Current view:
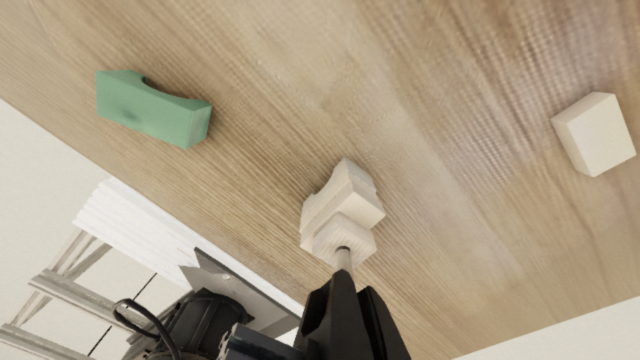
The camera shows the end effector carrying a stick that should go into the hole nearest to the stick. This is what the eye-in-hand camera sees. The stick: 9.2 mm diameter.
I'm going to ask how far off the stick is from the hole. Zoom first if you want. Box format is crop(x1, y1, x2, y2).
crop(280, 220, 380, 320)
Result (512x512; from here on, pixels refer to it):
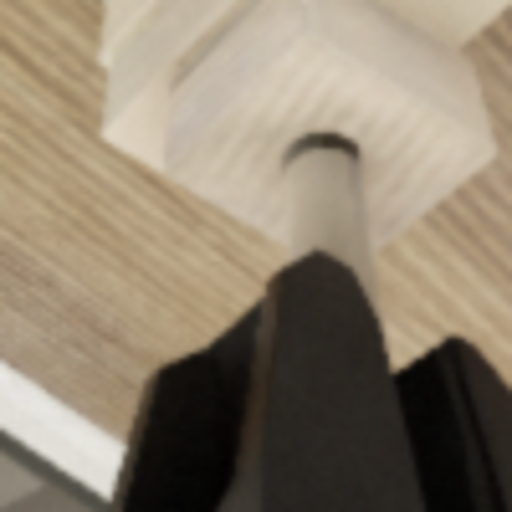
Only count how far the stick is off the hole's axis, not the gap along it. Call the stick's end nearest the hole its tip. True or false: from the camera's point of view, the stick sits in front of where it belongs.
True
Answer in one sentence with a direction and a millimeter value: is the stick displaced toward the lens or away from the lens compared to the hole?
It is displaced 1.6 mm toward the lens.
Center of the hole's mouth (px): [323, 163]
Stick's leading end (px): [323, 175]
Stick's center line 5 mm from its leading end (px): [326, 207]
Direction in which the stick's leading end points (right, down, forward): [0.02, -0.45, 0.89]
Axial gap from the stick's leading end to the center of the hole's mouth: 3.4 mm
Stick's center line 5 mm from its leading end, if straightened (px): [326, 208]
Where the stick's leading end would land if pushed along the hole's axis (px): [321, 154]
